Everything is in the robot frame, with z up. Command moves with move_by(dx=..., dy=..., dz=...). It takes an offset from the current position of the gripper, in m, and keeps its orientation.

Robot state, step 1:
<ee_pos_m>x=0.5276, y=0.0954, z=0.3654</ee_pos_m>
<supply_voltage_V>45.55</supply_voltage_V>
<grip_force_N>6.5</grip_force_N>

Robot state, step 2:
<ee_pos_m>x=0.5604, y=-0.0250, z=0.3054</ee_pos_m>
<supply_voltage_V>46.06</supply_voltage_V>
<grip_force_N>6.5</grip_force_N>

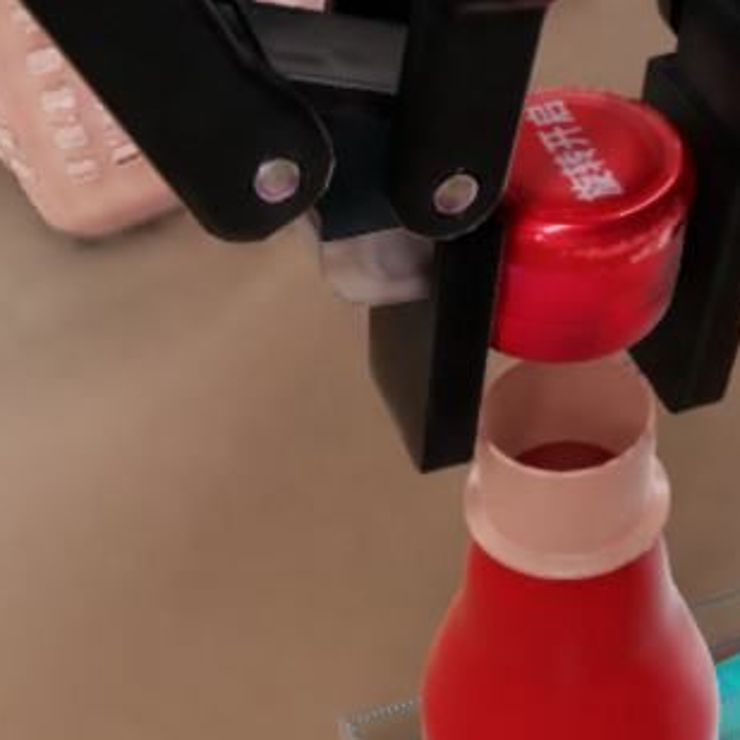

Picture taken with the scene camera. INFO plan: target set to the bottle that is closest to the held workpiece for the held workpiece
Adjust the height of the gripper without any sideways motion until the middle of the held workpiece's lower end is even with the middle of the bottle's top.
move_by(dx=0.0000, dy=0.0000, dz=-0.0178)
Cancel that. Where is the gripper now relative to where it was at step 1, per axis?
x=0.0328, y=-0.1204, z=-0.0600
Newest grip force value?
6.5 N
